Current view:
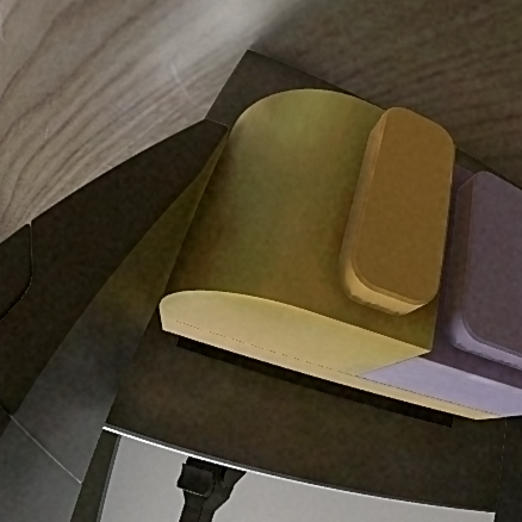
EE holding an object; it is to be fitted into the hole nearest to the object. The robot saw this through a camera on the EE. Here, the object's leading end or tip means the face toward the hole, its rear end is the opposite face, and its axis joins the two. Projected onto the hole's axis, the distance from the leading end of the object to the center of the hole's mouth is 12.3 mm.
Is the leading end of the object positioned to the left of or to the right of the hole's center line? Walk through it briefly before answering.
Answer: Leading end at (353, 302), hole at (341, 321)
Gap along the axis ≈ 12.3 mm
Pushed straight in, it lands at (329, 320)
Its miss has a component of 12.8 px left
Scale that way ≈ 4.29 px/mm
Offset = 12.8 / 4.29 = 3.0 mm
Final answer: Left
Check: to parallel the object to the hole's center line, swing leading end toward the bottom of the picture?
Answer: Yes
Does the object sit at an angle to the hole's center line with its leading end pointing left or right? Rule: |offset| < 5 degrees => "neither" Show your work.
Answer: Leading end at (353, 302)
30 mm back along its center line: (438, 240)
If it were straight, that would be at (447, 231)
The difference has a component of 9.8 px left
At about 6.2 px/mm, that's 9.8 / 6.2 = 1.6 mm
Its rear end leans asin(1.6 / 30) = 3° that way, so its leading end points right
Final answer: neither
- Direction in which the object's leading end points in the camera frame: [-0.36, 0.24, 0.90]
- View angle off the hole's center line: 30 degrees
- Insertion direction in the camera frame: [-0.41, 0.29, 0.86]
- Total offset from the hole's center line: 3.0 mm
